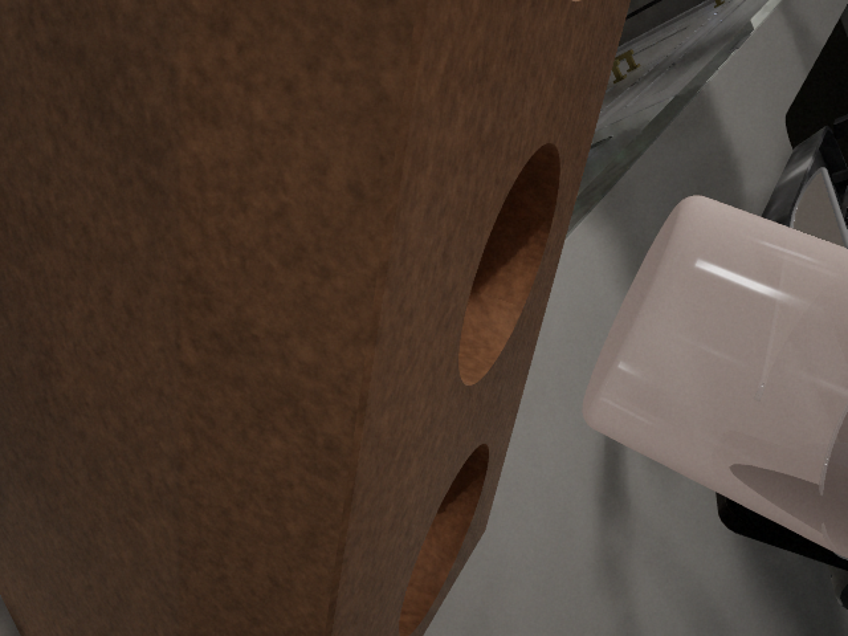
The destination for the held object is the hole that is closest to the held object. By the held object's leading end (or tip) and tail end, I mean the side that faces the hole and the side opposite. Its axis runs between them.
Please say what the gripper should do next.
Swing the held object's tail end 5° up in the image and 8° closer to the camera, pivoting on its leading end. Then slide it straight in.
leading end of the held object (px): (628, 306)
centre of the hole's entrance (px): (513, 267)
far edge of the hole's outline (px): (536, 275)
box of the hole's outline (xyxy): [459, 143, 559, 385]
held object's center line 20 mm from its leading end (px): (738, 354)
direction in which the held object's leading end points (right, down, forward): [-0.90, -0.41, 0.15]
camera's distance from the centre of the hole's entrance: 14.3 cm
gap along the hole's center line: 2.20 cm
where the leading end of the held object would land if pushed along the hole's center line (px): (512, 266)
